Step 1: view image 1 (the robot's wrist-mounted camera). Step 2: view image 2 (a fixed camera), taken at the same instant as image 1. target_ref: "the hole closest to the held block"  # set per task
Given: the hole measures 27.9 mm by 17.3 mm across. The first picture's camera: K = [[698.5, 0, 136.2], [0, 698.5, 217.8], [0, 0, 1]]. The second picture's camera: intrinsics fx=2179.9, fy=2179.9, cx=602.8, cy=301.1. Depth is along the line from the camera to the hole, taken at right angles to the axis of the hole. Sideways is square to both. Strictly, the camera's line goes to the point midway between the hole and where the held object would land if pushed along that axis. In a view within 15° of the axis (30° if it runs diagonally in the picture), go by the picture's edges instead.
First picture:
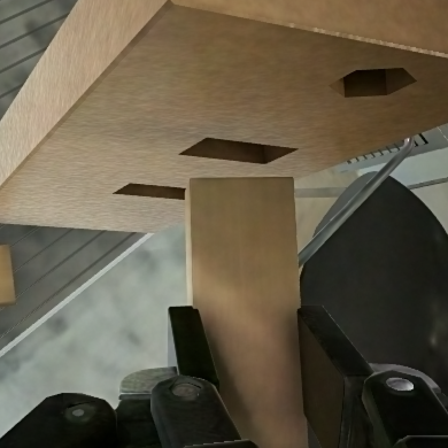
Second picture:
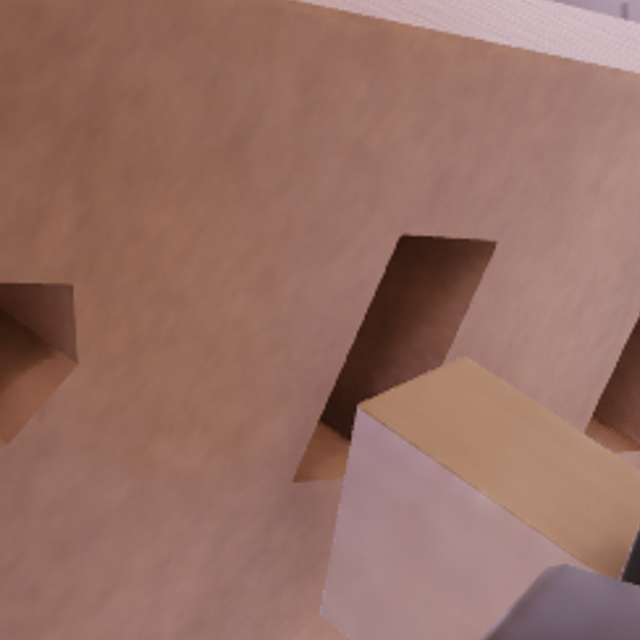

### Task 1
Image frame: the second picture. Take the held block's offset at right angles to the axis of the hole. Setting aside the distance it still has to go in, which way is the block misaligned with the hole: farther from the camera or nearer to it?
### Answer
Nearer
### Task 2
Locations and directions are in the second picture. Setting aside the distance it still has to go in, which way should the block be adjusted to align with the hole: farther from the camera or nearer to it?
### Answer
Farther
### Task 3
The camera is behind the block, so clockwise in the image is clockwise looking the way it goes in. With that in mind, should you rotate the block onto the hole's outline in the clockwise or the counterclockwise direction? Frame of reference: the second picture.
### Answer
Rotate it in the clockwise direction.
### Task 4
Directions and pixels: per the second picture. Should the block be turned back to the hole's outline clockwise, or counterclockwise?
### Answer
clockwise
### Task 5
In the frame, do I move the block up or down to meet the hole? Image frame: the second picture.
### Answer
up
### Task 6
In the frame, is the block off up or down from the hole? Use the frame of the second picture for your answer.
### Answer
down
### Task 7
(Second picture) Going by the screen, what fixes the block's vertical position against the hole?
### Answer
Bring it higher
